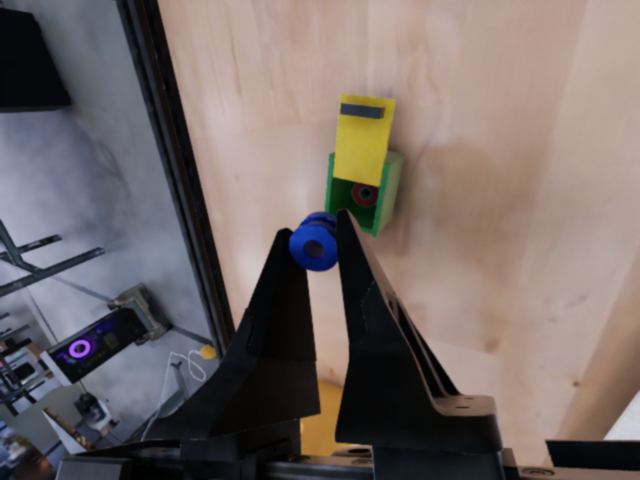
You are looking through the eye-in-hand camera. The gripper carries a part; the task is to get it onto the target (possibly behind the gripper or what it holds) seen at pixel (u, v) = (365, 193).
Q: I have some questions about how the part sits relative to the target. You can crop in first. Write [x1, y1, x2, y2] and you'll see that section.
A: [290, 150, 440, 300]
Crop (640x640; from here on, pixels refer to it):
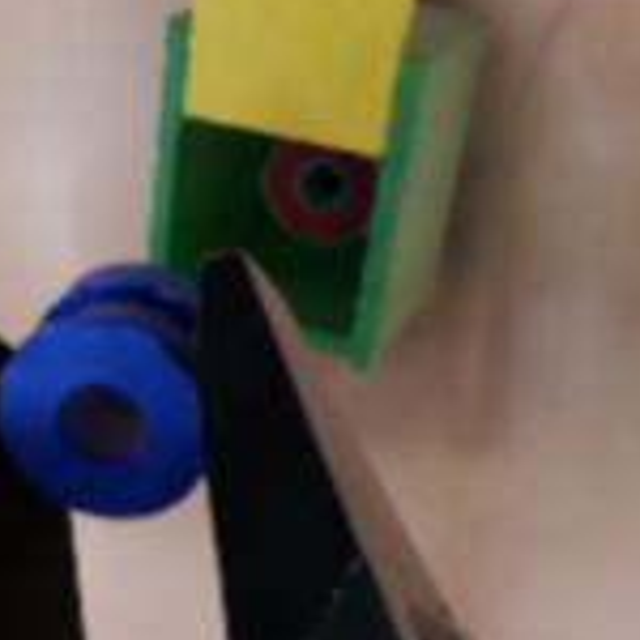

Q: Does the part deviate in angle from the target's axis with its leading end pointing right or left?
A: Left

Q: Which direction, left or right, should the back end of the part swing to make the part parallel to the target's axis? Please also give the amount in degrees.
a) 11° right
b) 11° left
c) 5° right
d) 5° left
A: b

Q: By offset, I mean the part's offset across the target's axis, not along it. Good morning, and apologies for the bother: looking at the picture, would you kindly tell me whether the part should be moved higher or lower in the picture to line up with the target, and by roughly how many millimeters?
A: Lower, by 3.7 mm

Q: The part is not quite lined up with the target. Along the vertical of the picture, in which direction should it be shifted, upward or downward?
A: Downward

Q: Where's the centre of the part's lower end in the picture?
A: [142, 356]

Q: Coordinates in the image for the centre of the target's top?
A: [321, 186]

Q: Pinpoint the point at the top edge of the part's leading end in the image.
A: [142, 261]

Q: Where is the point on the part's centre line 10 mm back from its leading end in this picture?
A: [113, 404]

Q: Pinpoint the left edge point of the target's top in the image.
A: [260, 177]

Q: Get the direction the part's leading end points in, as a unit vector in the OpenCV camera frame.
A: [0.27, -0.45, 0.85]

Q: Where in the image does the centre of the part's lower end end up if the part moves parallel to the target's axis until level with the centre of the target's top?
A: [361, 166]

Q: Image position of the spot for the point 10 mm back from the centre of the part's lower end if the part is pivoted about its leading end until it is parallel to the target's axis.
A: [94, 399]

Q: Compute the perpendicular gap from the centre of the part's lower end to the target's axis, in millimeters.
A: 6.8 mm
